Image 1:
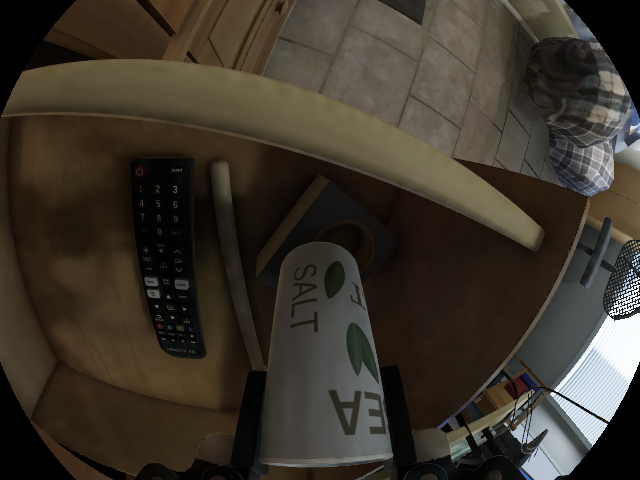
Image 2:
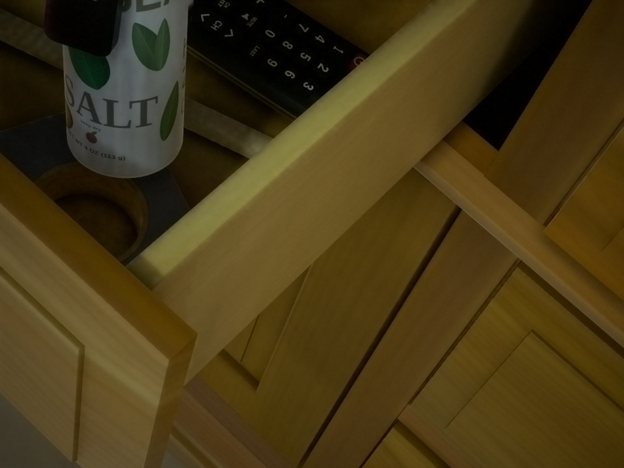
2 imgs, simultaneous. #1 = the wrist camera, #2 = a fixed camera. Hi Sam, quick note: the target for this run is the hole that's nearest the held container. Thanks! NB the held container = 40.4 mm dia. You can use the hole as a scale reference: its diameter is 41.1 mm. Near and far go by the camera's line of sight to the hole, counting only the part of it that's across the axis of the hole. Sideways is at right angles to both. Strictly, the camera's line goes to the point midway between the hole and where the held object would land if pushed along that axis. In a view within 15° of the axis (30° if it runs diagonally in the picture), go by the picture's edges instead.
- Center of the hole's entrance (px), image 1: [343, 253]
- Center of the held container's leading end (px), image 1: [319, 271]
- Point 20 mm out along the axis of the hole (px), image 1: [354, 269]
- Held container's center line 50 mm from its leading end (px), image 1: [322, 357]
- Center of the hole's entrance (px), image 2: [85, 214]
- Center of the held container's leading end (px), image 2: [125, 140]
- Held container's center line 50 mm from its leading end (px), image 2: [124, 27]
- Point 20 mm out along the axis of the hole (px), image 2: [87, 186]
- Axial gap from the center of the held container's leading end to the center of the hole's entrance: 23.8 mm
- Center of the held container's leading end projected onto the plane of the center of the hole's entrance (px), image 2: [121, 175]
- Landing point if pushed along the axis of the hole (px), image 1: [310, 252]
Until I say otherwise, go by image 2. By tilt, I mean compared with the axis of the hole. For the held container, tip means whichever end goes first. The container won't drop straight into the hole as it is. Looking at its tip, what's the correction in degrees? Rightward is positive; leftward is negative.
-4.7°
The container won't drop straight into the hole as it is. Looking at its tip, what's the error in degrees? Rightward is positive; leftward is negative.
+4.7°
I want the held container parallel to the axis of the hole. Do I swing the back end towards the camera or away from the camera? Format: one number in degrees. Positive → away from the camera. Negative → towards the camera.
-14.2
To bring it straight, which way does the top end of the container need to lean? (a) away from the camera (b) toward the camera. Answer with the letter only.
b
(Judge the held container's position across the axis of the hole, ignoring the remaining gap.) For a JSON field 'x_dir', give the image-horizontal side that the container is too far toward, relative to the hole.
right
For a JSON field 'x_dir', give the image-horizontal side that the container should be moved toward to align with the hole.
left
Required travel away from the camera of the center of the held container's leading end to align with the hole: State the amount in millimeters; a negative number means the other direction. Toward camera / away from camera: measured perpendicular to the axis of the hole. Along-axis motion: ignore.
-18.1
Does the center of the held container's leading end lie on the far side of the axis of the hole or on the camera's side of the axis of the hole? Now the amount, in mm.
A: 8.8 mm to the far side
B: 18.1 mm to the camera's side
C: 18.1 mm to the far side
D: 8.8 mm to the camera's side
C
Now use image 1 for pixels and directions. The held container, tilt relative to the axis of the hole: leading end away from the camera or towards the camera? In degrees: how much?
Towards, 3.8 degrees
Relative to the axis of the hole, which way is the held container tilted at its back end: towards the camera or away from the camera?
Away
